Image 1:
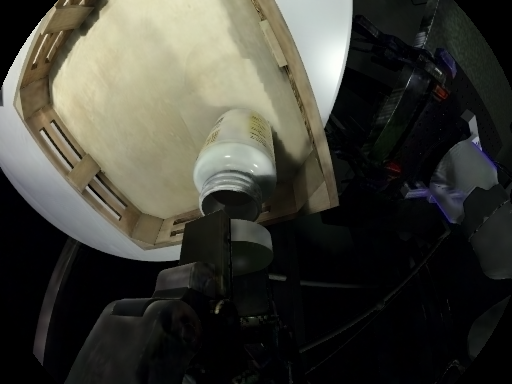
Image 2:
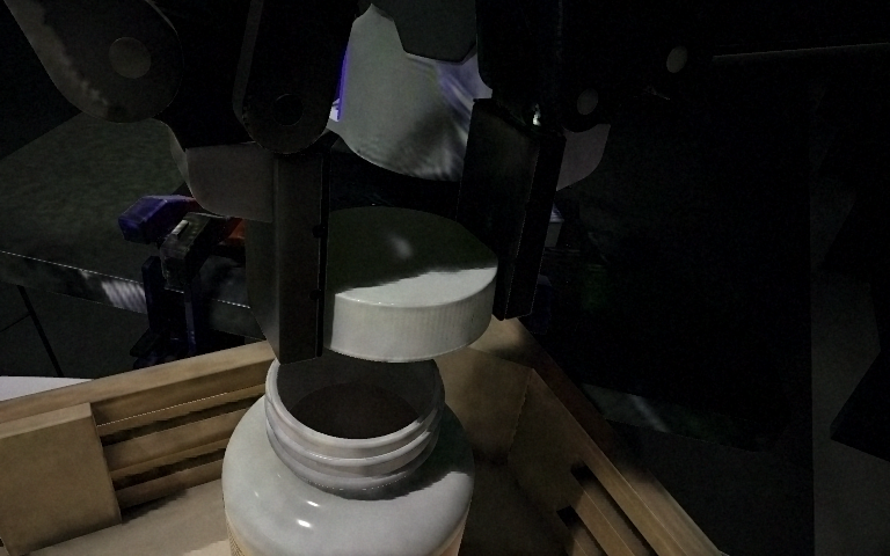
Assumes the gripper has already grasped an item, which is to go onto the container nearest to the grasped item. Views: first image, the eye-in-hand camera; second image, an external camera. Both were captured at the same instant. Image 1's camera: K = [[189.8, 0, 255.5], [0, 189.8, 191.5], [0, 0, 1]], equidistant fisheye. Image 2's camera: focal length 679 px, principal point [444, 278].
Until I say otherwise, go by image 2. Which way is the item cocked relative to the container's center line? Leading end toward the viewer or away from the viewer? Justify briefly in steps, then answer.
If it were straight, the item would be seen about 51° from end-on
It's seen about 59° from end-on
Its tail end leans 59 - 51 = 8° away from the viewer, so its leading end points toward the viewer
Answer: toward
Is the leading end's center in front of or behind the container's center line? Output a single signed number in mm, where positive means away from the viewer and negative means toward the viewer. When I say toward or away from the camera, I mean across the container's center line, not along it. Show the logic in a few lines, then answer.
Image 2: leading end at [389, 300], container at [355, 376]
Image 1: leading end at [233, 242], container at [229, 210]
Let g be the gap along the axis, d the offset away from image 2's camera, and s the offset to the right in image 2
s ≈ 5.4 mm
In image 2 it looks 14.8 mm out along the axis: 0.7 g + 0.71 d - 0.02 s = 14.8
In image 1 it looks 4.4 mm across the axis (right is positive): 0.98 d + 0.18 s = 4.4
Solving: g = 17.7 mm, d = 3.5 mm
Answer: 3.5
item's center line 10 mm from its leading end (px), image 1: [233, 259]
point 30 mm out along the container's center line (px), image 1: [222, 258]
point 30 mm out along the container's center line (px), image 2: [363, 256]
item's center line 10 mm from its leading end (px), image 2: [392, 255]
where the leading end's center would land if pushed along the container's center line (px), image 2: [383, 366]
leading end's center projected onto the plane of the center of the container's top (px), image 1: [236, 216]
